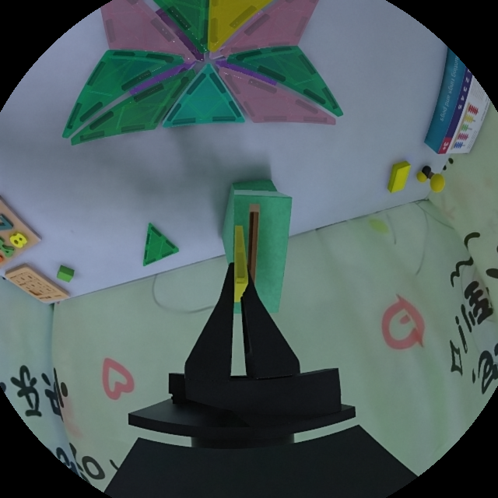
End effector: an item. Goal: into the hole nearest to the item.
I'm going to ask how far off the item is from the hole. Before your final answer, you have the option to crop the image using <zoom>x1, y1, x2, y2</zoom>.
<zoom>150, 160, 340, 350</zoom>
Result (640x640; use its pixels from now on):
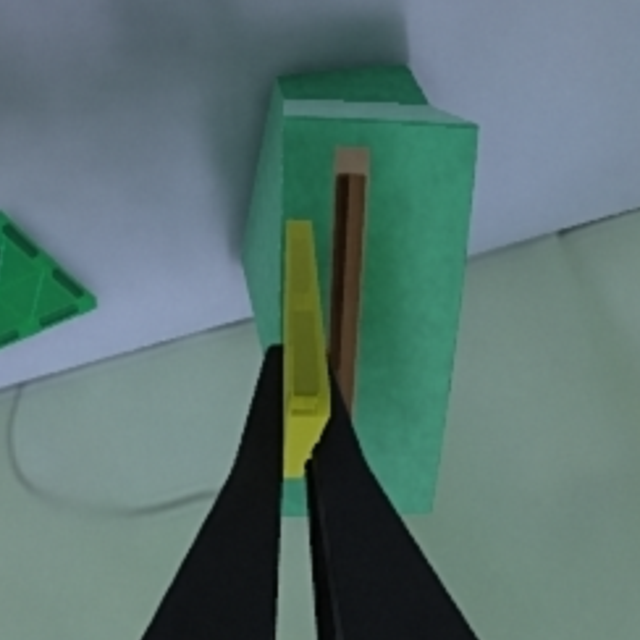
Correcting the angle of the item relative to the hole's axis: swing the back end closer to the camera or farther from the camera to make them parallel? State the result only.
Closer
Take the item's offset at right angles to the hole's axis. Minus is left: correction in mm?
13.7 mm
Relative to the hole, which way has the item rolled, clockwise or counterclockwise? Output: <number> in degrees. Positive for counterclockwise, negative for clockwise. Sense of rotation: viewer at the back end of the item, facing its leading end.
0
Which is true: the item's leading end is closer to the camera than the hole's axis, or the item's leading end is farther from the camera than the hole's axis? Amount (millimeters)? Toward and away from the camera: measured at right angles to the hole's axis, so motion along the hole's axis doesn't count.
4.6 mm farther
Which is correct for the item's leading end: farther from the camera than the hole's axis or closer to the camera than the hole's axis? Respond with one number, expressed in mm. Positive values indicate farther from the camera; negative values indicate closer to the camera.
4.6
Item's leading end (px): (294, 358)
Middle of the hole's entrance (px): (344, 314)
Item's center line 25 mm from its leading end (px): (296, 418)
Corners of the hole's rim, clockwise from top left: (336, 173), (366, 174), (350, 434), (325, 434)
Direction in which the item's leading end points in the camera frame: [-0.06, -0.42, 0.90]
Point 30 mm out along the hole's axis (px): (356, 368)
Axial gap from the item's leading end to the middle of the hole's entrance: 12.3 mm
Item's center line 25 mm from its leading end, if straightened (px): (296, 412)
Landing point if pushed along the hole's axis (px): (293, 337)
